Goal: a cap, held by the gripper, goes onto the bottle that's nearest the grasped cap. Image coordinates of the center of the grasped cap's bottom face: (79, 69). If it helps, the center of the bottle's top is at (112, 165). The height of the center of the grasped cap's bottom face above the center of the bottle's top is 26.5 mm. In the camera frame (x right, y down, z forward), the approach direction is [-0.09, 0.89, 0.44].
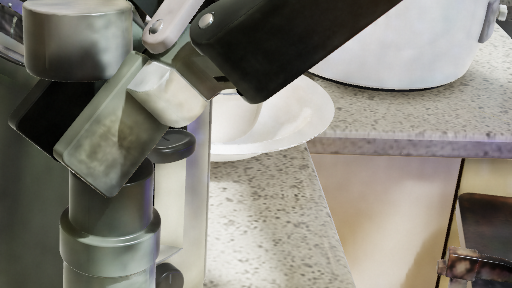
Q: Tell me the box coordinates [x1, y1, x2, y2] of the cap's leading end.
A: [25, 57, 131, 82]
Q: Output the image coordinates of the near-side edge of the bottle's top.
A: (112, 186)
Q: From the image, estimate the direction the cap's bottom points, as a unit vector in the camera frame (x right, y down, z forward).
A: [-0.04, 0.95, 0.31]
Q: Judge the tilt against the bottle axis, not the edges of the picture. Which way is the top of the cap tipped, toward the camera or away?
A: away
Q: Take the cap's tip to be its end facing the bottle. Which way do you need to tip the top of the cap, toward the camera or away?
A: toward
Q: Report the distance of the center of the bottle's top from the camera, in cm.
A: 27.9 cm
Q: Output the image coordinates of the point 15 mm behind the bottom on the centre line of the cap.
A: (78, 17)
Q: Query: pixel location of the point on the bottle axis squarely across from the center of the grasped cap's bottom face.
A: (113, 81)
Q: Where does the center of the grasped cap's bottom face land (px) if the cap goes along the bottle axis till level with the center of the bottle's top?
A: (79, 152)
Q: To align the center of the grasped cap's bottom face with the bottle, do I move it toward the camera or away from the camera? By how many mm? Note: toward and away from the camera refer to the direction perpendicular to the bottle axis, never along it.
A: Toward, 8.1 mm
